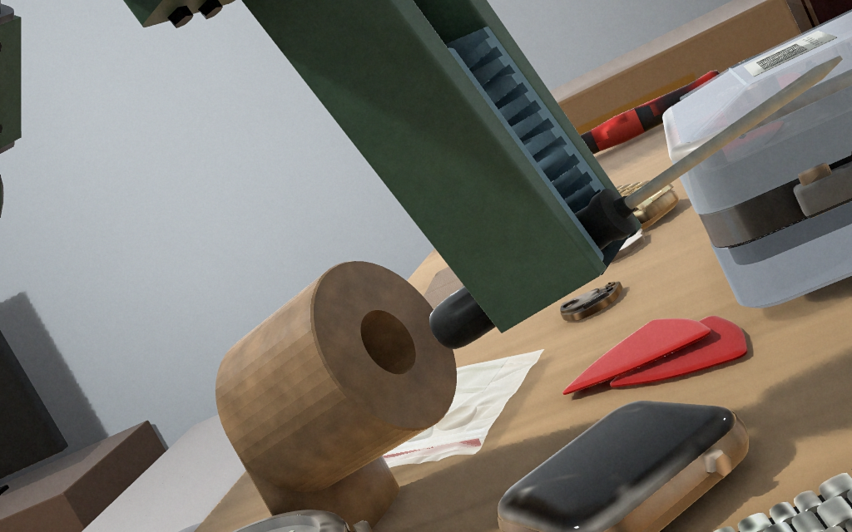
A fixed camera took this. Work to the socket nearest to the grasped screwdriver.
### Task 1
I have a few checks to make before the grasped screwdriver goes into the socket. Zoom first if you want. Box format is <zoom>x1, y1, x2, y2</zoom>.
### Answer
<zoom>350, 260, 540, 450</zoom>
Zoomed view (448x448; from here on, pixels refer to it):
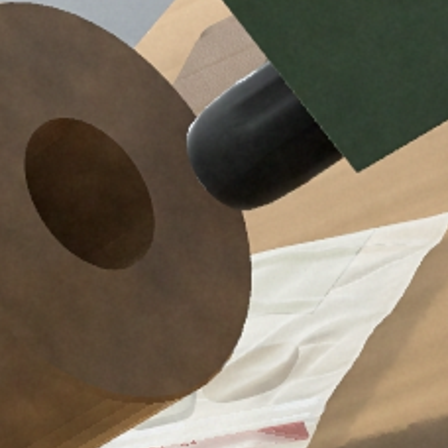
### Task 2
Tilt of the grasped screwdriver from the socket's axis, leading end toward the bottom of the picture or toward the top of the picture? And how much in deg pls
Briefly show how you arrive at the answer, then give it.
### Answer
Leading end at (220, 167)
10 mm back along its center line: (297, 114)
If it were straight, that would be at (299, 115)
The difference has a component of 2.0 px toward the top of the picture
At about 11.94 px/mm, that's 2.0 / 11.94 = 0.2 mm
Its rear end leans asin(0.2 / 10) = 1° that way, so its leading end points toward the bottom of the picture
So: Down, 1°
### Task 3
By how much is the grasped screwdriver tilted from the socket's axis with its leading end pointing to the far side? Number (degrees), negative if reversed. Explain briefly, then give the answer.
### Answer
If it were straight, the grasped screwdriver would be seen about 53° from end-on
It's seen about 52° from end-on
Its rear end leans 53 - 52 = 1° to the near side, so its leading end points to the far side
So: 1
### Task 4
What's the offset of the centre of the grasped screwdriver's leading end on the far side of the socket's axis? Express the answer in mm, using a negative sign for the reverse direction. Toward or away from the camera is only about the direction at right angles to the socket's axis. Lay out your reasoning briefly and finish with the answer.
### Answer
Leading end at (220, 167), socket at (90, 192)
Gap along the axis ≈ 10.6 mm
Pushed straight in, it lands at (141, 220)
Its miss has a component of 26.7 px to the far side
Scale that way ≈ 7.24 px/mm
Offset = 26.7 / 7.24 = 3.7 mm
So: 3.7
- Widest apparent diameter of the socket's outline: 168 px
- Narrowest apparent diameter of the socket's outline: 108 px
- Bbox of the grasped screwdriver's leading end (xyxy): [178, 119, 261, 217]
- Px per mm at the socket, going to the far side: 7.3
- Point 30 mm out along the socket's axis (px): (326, 31)
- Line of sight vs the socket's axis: 50°
